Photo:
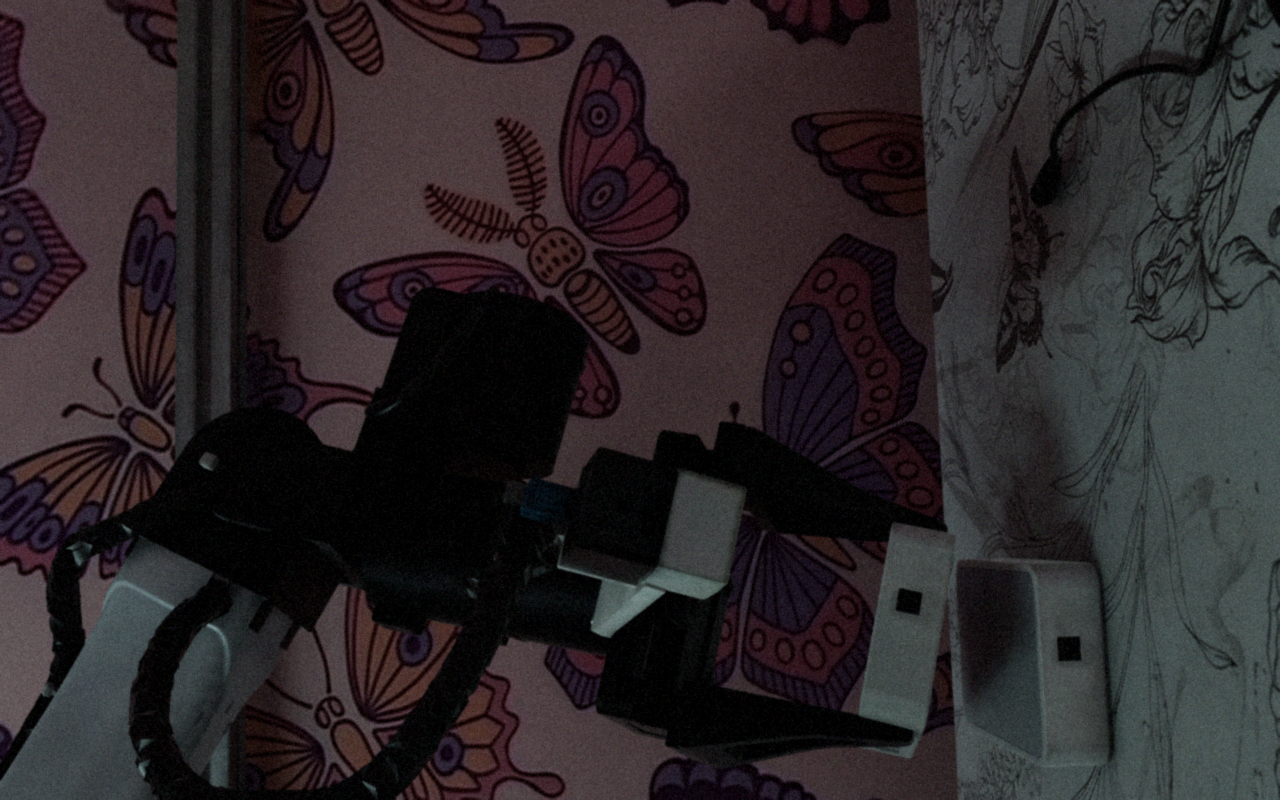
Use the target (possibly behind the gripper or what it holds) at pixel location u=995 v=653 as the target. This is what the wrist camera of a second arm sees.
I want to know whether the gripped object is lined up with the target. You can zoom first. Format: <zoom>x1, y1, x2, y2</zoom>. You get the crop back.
<zoom>780, 410, 1170, 800</zoom>
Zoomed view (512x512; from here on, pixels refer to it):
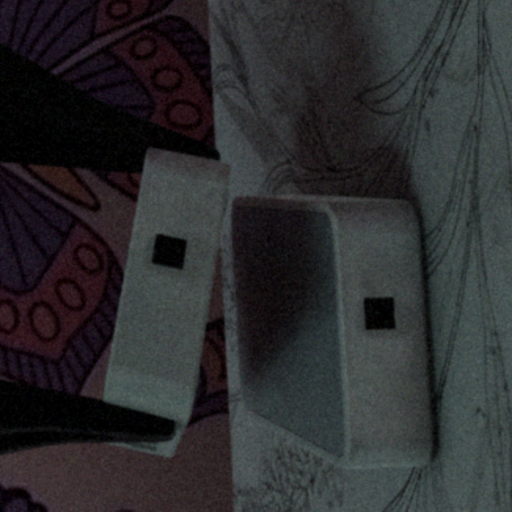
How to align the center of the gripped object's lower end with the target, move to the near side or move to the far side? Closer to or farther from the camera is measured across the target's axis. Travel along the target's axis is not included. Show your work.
Leading end at (202, 320), target at (282, 319)
Gap along the axis ≈ 23.5 mm
Pushed straight on, it lands at (287, 318)
Its miss has a component of 4.5 px to the near side
Scale that way ≈ 1.05 px/mm
Offset = 4.5 / 1.05 = 4.3 mm
Answer: far side
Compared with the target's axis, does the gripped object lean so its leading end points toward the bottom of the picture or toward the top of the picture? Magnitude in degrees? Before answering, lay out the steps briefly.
Leading end at (202, 320)
20 mm back along its center line: (130, 305)
If it were straight, that would be at (130, 322)
The difference has a component of 17.3 px toward the top of the picture
At about 3.67 px/mm, that's 17.3 / 3.67 = 4.7 mm
Its tail end leans asin(4.7 / 20) = 14° that way, so its leading end points toward the bottom of the picture
Answer: down, 14°
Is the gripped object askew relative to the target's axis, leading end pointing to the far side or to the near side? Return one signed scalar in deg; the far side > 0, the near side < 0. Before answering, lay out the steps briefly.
If it were straight, the gripped object would be seen about 76° from end-on
It's seen about 88° from end-on
Its tail end leans 88 - 76 = 12° to the far side, so its leading end points to the near side
Answer: -12
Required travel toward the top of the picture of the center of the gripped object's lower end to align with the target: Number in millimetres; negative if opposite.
-0.2
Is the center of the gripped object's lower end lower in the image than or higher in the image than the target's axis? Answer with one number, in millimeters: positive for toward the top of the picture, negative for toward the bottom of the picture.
0.2
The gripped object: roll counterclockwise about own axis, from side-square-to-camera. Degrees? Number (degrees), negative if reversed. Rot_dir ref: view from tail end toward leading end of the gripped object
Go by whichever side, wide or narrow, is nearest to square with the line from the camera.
11
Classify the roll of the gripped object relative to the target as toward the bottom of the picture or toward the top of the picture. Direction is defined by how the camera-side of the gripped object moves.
up
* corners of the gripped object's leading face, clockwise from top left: (235, 156), (194, 415), (174, 461), (209, 245)
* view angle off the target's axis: 74°
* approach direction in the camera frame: [1.00, -0.02, 0.02]
